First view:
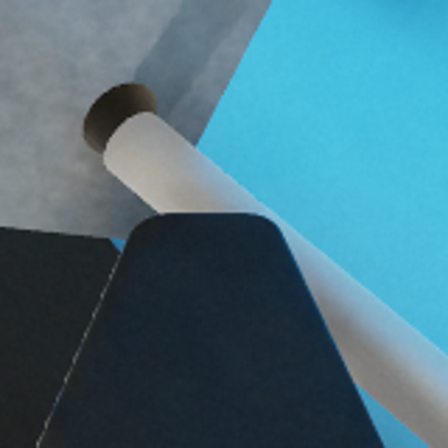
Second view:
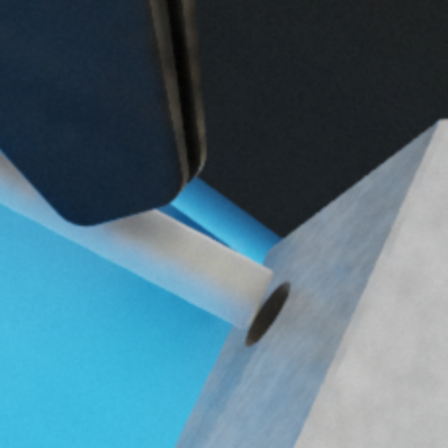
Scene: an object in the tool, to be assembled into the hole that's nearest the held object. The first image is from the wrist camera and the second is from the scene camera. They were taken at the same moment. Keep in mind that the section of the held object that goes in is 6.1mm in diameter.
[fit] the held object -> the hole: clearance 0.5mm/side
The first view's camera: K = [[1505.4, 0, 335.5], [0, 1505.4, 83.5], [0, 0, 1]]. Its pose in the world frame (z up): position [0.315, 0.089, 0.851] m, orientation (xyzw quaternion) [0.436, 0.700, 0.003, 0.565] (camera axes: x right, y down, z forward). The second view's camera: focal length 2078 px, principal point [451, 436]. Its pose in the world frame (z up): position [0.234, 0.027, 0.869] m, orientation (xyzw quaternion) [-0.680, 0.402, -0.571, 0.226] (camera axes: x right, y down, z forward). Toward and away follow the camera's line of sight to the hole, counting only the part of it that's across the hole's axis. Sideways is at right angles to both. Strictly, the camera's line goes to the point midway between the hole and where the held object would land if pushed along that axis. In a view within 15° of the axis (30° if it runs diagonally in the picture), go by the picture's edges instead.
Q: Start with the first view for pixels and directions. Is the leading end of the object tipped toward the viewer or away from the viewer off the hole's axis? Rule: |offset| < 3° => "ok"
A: Toward

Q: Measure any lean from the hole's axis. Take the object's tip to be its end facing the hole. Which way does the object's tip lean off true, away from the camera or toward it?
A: Toward

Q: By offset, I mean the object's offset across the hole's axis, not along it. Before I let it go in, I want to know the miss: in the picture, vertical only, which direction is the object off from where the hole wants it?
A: Down

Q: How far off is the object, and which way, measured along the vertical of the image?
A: 0.7 mm toward the bottom

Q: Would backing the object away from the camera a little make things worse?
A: Yes

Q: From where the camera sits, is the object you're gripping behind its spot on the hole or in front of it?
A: Behind
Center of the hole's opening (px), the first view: [120, 118]
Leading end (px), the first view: [128, 139]
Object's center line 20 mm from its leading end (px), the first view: [296, 281]
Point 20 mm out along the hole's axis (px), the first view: [254, 252]
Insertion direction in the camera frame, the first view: [-0.60, -0.49, 0.63]
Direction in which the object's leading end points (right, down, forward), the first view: [-0.72, -0.55, 0.43]
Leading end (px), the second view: [260, 301]
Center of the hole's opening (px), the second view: [267, 314]
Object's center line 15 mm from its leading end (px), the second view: [112, 223]
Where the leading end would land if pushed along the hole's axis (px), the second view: [267, 306]
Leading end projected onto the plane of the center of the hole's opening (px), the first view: [123, 134]

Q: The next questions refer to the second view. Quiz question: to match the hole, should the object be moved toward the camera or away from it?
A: Toward it

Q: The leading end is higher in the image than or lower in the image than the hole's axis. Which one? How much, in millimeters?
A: 0.6 mm higher
